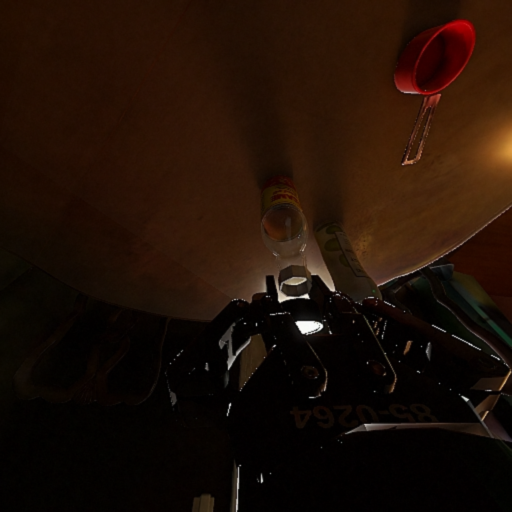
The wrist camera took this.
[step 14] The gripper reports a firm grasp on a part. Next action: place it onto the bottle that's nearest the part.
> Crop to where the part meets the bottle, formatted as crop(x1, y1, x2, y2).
crop(250, 240, 350, 340)
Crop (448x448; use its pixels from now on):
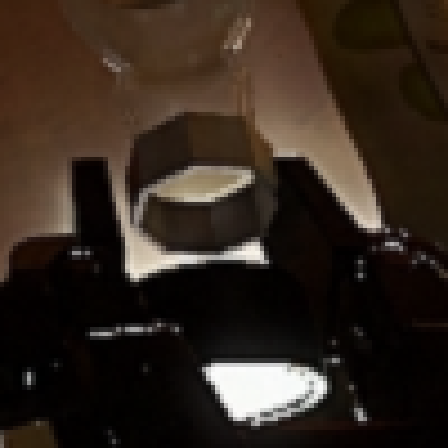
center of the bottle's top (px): (208, 214)
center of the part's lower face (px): (203, 301)
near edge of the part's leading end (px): (194, 258)
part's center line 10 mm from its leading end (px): (213, 357)
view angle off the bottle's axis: 53.1 deg
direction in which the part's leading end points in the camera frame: [-0.03, -0.78, 0.63]
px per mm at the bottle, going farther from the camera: 3.2
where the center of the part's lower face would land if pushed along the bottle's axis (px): (189, 218)
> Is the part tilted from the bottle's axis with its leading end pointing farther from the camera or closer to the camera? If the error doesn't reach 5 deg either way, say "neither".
closer
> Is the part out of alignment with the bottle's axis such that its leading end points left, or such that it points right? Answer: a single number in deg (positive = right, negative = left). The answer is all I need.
-0.4
